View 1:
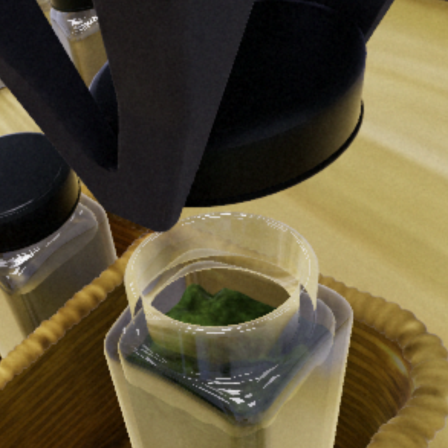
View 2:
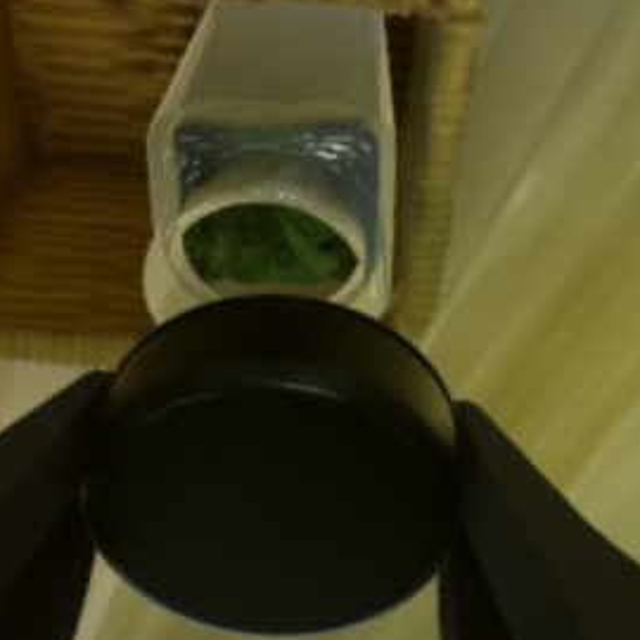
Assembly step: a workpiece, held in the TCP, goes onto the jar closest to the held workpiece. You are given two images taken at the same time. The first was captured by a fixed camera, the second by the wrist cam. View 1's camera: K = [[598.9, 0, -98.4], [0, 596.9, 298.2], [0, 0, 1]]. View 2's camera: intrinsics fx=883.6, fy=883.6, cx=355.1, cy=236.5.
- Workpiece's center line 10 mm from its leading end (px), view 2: [273, 500]
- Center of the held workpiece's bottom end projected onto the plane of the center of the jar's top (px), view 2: [297, 289]

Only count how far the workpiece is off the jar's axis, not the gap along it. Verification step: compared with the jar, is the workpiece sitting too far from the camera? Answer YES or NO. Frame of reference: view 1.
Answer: YES

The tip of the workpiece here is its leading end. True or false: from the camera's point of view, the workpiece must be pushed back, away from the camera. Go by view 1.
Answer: False

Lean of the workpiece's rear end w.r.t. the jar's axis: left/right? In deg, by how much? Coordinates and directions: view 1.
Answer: 0 deg
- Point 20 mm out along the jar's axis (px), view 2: [248, 377]
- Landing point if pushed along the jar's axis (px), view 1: [224, 249]
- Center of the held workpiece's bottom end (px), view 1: [216, 128]
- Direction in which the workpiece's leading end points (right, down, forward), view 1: [0.40, 0.64, 0.65]
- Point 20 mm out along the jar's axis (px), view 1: [208, 198]
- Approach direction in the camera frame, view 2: [0.01, -0.51, 0.86]
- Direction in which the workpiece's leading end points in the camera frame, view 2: [0.01, -0.51, 0.86]
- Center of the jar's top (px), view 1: [214, 267]
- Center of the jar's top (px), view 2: [262, 294]
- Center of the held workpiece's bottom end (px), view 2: [280, 438]

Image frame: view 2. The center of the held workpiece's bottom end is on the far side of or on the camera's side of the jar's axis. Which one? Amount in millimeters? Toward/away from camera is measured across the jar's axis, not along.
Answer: 1.8 mm to the camera's side
